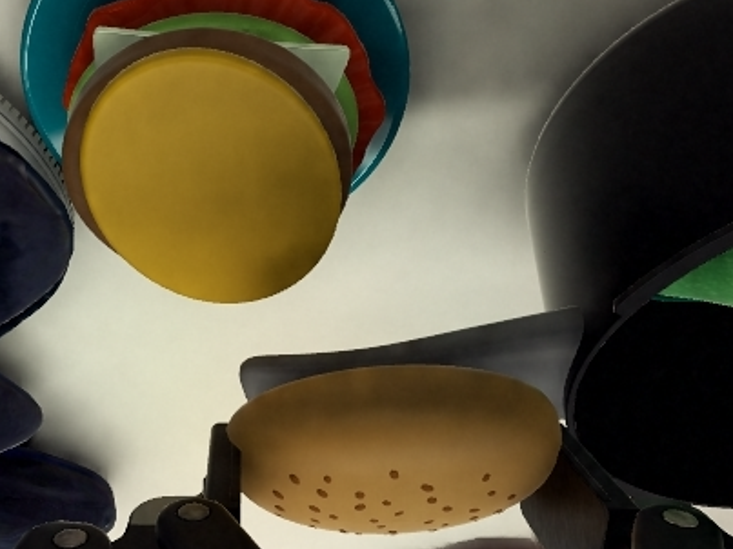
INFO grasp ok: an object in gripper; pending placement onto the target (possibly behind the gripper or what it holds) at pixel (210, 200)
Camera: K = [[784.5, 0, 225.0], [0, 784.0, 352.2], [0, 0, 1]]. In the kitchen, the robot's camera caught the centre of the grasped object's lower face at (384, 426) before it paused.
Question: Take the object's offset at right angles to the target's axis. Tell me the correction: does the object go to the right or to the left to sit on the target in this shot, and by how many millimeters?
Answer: To the left, 37.4 millimeters
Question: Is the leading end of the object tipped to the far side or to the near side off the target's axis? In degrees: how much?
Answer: 13° to the near side
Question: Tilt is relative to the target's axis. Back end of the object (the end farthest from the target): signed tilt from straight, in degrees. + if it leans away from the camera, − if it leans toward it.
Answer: 13°
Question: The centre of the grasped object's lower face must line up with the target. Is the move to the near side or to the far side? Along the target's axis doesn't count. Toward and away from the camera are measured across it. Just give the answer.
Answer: near side
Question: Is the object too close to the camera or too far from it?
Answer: Too far
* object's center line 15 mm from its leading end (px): (390, 495)
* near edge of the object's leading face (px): (403, 360)
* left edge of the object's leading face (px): (227, 429)
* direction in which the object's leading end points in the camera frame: [0.01, -0.90, 0.43]
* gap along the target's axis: 47.8 mm
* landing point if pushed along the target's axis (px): (368, 264)
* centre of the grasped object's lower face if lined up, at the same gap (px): (197, 365)
